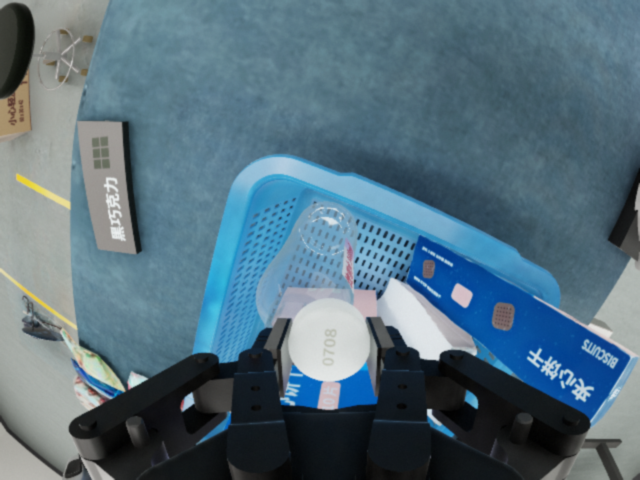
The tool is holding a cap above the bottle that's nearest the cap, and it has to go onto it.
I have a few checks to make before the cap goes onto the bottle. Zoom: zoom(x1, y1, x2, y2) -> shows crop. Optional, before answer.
zoom(220, 230, 420, 430)
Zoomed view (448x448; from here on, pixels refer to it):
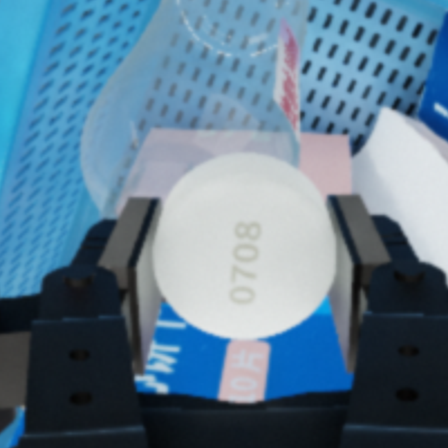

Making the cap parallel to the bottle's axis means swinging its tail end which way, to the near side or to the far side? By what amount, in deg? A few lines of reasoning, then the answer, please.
Leading end at [244, 230]
10 mm back along its center line: [244, 250]
If it were straight, that would be at [239, 259]
The difference has a component of 9.9 px to the near side
At about 3.81 px/mm, that's 9.9 / 3.81 = 2.6 mm
Its tail end leans asin(2.6 / 10) = 15° that way, so its leading end points to the far side
Answer: 15° to the far side

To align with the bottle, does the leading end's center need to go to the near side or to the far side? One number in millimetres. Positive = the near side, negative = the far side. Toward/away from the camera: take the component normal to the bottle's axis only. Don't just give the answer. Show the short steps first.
Leading end at [244, 230], bottle at [161, 241]
Gap along the axis ≈ 4.9 mm
Pushed straight on, it lands at [246, 217]
Its miss has a component of 44.9 px to the near side
Scale that way ≈ 3.49 px/mm
Offset = 44.9 / 3.49 = 12.9 mm
Answer: -12.9

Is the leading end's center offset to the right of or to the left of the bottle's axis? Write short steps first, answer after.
Leading end at [244, 230], bottle at [161, 241]
Gap along the axis ≈ 4.9 mm
Pushed straight on, it lands at [246, 217]
Its miss has a component of 76.3 px right
Scale that way ≈ 4.5 px/mm
Offset = 76.3 / 4.5 = 17.0 mm
Answer: Right

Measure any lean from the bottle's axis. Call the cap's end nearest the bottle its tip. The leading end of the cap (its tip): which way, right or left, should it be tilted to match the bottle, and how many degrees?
Right, 3°

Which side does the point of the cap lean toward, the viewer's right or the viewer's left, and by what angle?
The viewer's left, 3°

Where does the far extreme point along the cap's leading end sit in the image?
[225, 301]

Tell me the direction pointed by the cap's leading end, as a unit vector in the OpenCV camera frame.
[0.02, -0.12, 0.99]

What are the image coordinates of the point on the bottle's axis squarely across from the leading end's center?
[157, 254]
